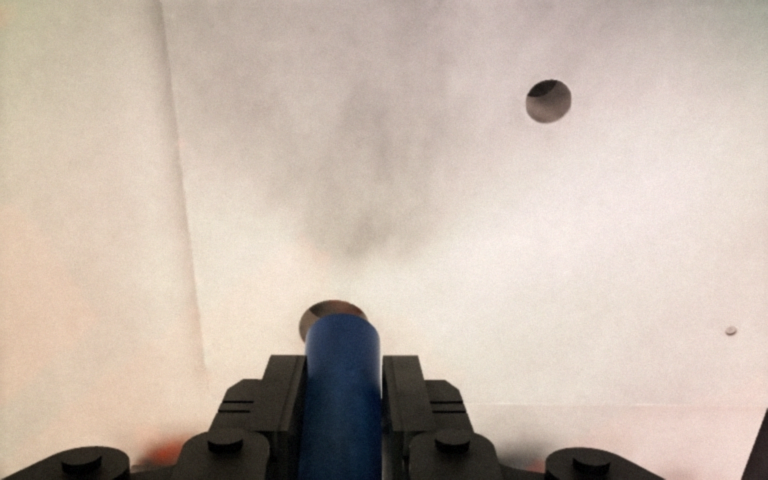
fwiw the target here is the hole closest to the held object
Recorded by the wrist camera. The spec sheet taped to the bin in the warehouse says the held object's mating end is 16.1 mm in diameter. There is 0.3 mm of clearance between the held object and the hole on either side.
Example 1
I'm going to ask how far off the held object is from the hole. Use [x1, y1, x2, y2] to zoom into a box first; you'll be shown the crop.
[120, 30, 570, 480]
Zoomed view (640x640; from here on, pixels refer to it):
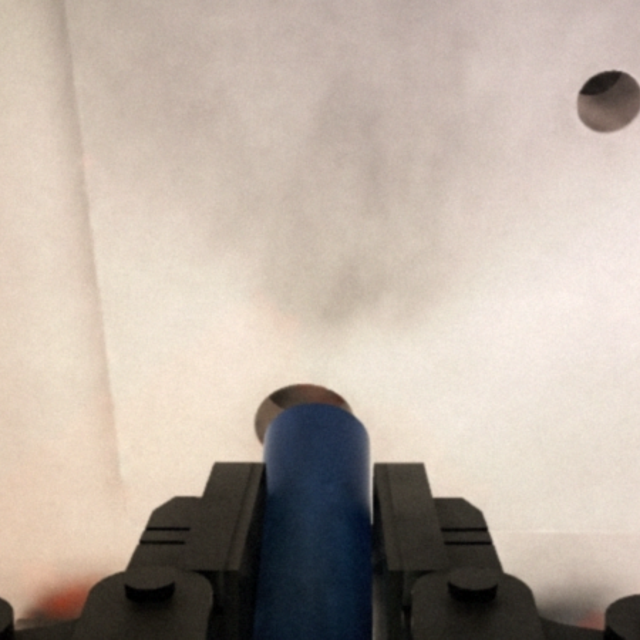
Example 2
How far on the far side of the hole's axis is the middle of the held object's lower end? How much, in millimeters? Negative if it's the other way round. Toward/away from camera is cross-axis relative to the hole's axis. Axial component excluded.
-10.7
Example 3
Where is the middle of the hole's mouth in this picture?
(305, 425)
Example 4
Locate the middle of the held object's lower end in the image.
(317, 441)
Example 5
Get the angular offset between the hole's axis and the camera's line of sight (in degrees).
38 deg
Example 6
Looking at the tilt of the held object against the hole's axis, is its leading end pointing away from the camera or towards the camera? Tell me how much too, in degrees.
Towards, 3 deg
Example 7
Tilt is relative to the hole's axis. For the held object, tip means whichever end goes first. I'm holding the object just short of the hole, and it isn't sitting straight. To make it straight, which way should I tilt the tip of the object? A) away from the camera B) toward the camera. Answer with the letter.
A
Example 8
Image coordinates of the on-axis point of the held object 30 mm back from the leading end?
(310, 598)
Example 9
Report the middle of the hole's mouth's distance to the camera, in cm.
19.5 cm
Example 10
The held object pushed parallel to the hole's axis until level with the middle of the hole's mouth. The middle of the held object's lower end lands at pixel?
(320, 374)
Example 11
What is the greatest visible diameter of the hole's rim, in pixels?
100 px
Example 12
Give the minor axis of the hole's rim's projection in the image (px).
79 px
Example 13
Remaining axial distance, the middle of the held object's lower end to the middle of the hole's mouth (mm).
17.2 mm
